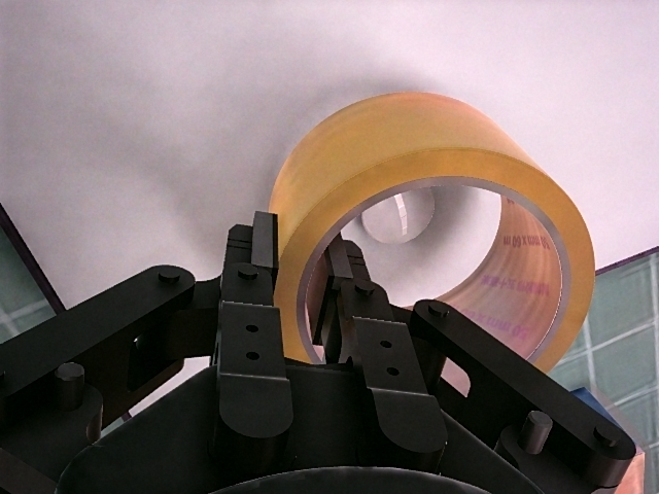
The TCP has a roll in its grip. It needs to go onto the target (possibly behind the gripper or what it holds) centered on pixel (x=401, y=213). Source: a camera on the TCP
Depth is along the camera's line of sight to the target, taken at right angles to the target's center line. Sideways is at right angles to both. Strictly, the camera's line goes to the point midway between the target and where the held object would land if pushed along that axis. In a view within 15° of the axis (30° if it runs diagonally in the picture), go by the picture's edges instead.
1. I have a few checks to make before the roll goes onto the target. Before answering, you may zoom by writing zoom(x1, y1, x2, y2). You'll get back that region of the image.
zoom(190, 0, 590, 400)
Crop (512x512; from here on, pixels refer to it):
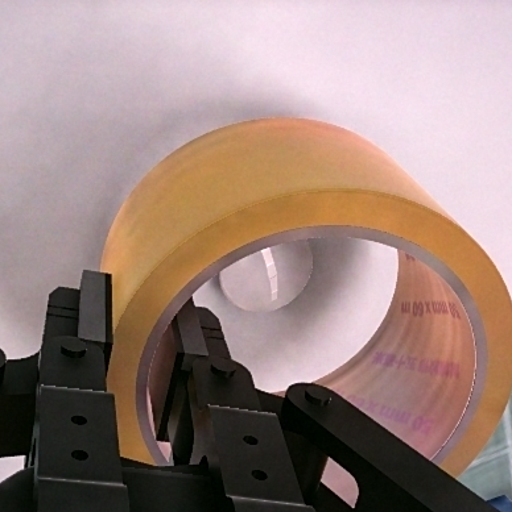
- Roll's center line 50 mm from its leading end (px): (306, 375)
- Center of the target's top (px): (270, 273)

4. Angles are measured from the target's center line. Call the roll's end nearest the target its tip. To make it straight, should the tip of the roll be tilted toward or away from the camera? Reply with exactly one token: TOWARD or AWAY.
TOWARD

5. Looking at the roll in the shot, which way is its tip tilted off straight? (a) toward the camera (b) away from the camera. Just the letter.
b

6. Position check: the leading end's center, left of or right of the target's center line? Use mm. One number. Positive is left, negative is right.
2

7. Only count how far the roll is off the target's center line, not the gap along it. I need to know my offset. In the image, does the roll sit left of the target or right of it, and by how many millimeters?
Left of it, 2 mm

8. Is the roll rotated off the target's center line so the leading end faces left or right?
Right

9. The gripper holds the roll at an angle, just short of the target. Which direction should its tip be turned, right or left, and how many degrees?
Left, 7 degrees

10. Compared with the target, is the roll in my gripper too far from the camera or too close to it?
It's too close to the camera.

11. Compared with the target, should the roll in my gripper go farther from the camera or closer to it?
It should go farther from the camera.
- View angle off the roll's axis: 28 degrees
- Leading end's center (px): (268, 282)
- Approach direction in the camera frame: [-0.24, -0.46, 0.85]
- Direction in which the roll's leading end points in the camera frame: [-0.09, -0.47, 0.88]
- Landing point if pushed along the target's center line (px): (255, 265)
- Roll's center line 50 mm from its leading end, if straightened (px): (339, 373)
